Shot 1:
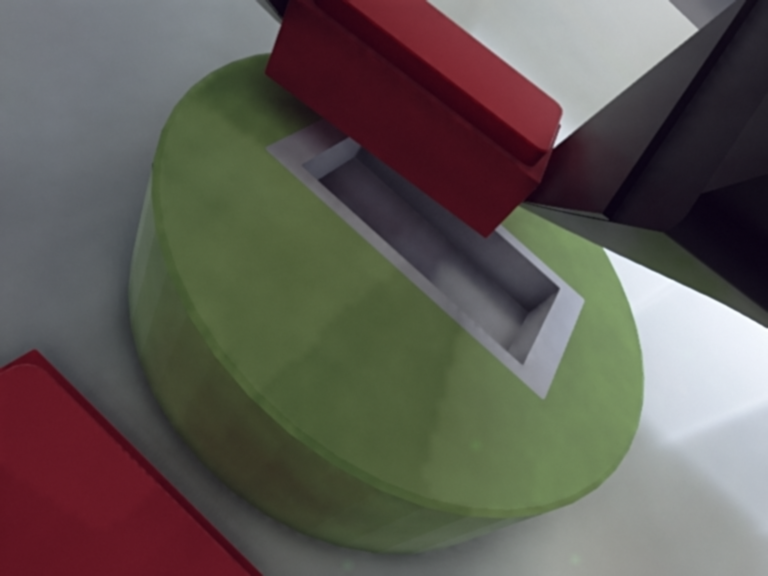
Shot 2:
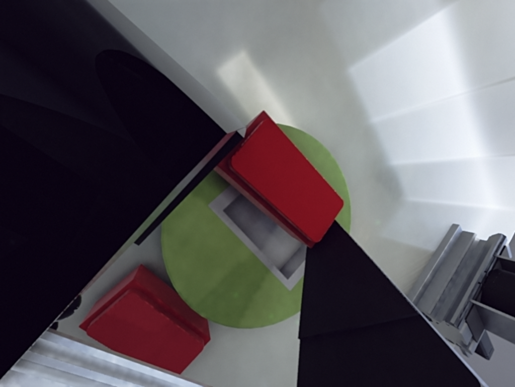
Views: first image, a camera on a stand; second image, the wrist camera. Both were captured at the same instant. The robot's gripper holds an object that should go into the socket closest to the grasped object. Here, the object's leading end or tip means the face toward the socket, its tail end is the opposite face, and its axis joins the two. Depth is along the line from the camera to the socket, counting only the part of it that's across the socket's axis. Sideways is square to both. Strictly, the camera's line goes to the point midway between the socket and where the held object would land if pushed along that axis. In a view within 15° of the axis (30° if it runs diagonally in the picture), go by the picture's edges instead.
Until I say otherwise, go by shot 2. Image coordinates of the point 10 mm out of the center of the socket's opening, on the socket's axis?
(284, 233)

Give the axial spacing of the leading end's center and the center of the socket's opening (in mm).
4.5 mm

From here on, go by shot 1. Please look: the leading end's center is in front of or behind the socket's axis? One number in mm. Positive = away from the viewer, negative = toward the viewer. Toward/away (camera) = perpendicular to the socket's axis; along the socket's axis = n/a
+17.4

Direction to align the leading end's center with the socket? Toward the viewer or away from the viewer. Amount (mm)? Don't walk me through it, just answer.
Toward, 17.4 mm

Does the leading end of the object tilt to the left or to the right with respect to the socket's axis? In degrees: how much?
Right, 1 degree

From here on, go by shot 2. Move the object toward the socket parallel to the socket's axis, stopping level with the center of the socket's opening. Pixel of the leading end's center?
(269, 183)

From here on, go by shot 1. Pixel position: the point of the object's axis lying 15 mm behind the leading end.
(431, 82)

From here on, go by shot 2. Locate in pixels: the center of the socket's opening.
(276, 229)

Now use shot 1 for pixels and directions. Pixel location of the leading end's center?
(401, 130)

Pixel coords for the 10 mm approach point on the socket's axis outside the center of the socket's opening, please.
(465, 204)

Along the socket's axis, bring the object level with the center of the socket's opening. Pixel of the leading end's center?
(392, 143)

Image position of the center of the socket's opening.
(441, 232)

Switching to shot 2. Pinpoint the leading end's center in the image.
(272, 183)

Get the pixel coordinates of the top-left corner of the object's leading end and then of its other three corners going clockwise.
(249, 121), (320, 197), (291, 237), (210, 166)

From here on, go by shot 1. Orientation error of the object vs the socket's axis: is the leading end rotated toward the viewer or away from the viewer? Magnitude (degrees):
Away, 1 degree

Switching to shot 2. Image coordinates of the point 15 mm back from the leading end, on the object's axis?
(285, 185)

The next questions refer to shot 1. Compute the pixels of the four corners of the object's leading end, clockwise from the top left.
(262, 73), (326, 35), (514, 177), (486, 239)

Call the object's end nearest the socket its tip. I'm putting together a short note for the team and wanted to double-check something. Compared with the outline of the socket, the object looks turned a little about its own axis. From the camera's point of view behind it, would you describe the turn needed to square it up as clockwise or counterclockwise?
Clockwise

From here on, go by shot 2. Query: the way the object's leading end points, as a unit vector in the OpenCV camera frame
[-0.36, -0.09, 0.93]

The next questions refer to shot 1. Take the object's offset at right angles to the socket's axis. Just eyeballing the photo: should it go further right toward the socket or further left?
It should go further right.

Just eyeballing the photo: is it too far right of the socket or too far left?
It's too far left.

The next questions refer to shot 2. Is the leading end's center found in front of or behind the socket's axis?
In front
